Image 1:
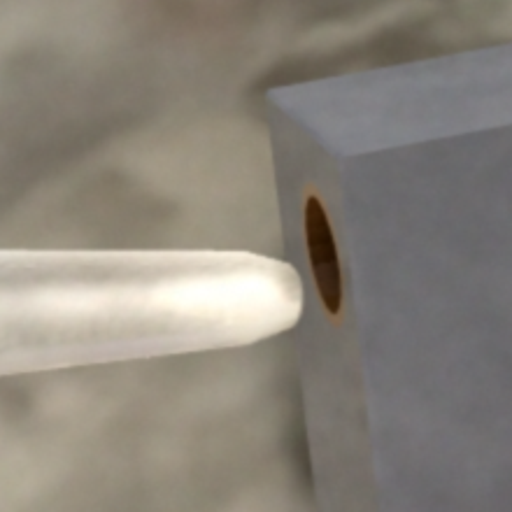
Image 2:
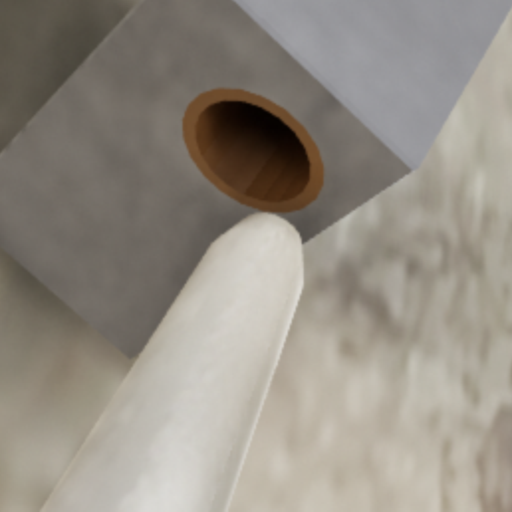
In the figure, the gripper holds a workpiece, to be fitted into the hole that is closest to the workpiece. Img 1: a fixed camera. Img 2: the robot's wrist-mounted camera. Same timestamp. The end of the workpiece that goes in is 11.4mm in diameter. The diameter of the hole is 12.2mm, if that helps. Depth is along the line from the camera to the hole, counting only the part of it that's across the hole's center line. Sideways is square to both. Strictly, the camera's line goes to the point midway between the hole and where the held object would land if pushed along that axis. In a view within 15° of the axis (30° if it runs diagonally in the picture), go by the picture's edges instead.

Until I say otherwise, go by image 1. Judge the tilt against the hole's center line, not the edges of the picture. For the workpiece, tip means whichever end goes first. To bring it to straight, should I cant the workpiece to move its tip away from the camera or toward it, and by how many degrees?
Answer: Tip toward the camera, 6.4°

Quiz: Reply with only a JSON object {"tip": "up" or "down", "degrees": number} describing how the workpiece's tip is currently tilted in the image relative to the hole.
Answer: {"tip": "down", "degrees": 8.2}

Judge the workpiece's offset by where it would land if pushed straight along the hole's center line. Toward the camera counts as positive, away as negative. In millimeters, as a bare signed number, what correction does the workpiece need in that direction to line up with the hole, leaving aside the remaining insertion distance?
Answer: -6

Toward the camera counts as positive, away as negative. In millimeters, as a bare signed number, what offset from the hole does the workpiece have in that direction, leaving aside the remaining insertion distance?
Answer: 6

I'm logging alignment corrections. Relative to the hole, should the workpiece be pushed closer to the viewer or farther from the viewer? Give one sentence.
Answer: It should be pushed farther from the viewer.

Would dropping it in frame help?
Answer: No
